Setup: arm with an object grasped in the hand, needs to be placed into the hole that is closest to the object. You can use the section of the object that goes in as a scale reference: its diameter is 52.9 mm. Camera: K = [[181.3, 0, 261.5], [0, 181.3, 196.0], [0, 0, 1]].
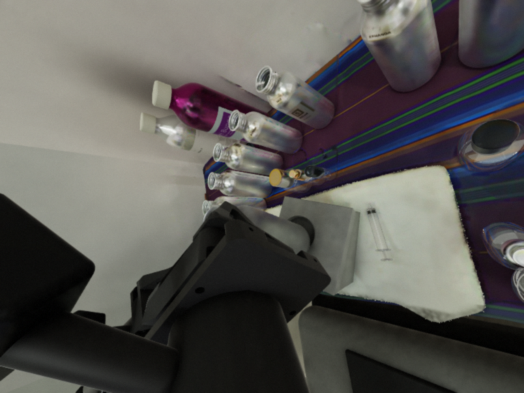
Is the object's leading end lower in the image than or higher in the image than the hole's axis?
Lower

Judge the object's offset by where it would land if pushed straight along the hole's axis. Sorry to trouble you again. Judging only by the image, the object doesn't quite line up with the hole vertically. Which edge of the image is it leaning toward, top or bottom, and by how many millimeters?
Bottom, 13.6 mm

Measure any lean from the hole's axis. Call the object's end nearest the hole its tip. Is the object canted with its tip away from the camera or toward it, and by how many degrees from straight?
Tip toward the camera, 6.8°

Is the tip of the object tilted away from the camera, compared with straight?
No
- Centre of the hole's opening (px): [297, 233]
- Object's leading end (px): [294, 241]
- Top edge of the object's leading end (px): [296, 224]
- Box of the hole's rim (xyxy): [281, 215, 314, 251]
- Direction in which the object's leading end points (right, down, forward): [0.62, 0.29, 0.73]
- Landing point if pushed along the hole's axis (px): [295, 241]
